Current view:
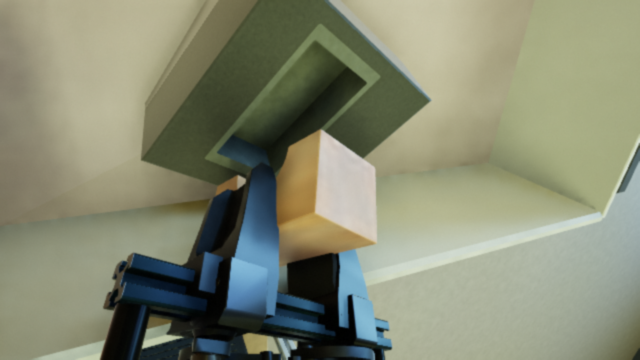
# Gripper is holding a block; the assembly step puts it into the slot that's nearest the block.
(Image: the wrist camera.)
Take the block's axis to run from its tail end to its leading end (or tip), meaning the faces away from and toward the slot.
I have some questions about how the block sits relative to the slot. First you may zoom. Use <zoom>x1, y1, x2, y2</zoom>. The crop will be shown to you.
<zoom>130, 0, 440, 310</zoom>
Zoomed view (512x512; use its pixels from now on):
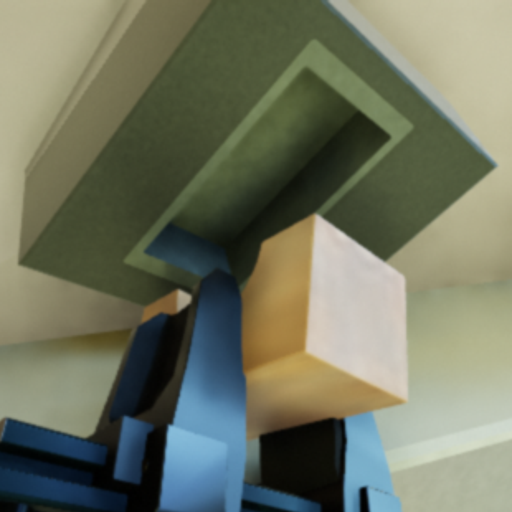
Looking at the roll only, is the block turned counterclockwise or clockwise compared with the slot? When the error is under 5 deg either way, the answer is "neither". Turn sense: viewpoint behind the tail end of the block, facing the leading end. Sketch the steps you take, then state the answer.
Across its leading end, its midline runs from [217, 265] to [308, 315]
Matched to the slot, that would run from [216, 266] to [308, 315]
So it's rolled about 1° clockwise
So: neither
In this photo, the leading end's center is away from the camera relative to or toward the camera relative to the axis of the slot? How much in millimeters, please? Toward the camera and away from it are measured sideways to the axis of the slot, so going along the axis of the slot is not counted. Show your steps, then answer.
Leading end at [265, 292], slot at [264, 196]
Gap along the axis ≈ 21.8 mm
Pushed straight in, it lands at [248, 231]
Its miss has a component of 28.9 px away from the camera
Scale that way ≈ 2.96 px/mm
Offset = 28.9 / 2.96 = 9.8 mm
So: Away, 9.8 mm
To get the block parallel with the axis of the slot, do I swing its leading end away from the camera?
Yes
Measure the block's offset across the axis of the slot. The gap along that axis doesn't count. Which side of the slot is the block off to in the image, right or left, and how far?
Left, 6.6 mm
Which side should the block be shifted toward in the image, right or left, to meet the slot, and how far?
Right, 6.6 mm
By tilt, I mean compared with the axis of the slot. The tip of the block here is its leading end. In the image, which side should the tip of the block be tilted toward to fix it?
Left
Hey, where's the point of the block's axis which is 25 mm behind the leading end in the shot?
[253, 392]
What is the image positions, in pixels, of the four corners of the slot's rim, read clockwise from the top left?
[305, 65], [392, 137], [235, 290], [142, 252]
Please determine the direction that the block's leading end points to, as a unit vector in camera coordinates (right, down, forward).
[0.06, -0.86, 0.50]
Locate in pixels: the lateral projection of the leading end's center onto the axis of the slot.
[284, 257]
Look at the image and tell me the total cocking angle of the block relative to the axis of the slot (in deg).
21 deg
